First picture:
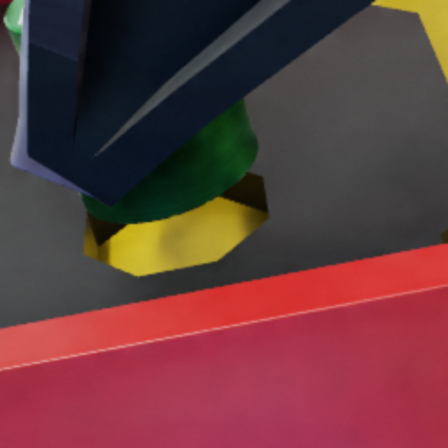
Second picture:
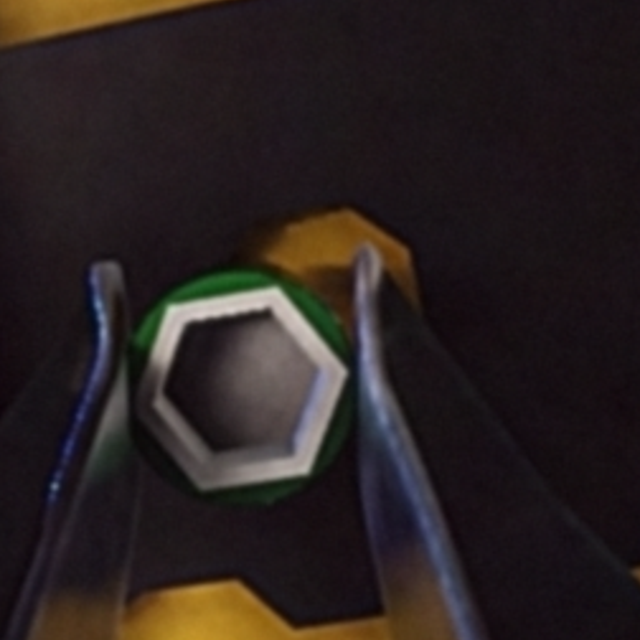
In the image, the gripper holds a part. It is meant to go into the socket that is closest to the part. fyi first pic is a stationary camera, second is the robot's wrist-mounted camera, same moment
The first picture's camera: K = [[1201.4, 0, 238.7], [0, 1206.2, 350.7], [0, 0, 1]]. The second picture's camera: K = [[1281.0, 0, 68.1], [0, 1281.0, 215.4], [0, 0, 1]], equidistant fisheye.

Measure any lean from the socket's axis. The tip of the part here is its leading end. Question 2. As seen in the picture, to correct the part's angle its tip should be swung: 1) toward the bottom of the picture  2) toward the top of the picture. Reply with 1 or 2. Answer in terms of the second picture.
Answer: 2
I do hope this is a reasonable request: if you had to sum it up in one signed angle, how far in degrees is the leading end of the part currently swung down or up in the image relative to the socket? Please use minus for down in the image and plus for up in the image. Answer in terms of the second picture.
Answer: -6°
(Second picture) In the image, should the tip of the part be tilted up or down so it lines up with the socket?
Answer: up
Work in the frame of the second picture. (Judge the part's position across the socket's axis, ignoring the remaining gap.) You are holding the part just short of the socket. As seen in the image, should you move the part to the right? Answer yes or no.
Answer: Yes
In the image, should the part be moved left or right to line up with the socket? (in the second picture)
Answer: Right
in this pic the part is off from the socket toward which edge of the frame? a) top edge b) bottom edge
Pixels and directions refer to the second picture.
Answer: b
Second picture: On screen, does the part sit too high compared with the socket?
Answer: No
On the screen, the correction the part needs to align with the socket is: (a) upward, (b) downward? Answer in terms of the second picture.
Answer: (a) upward
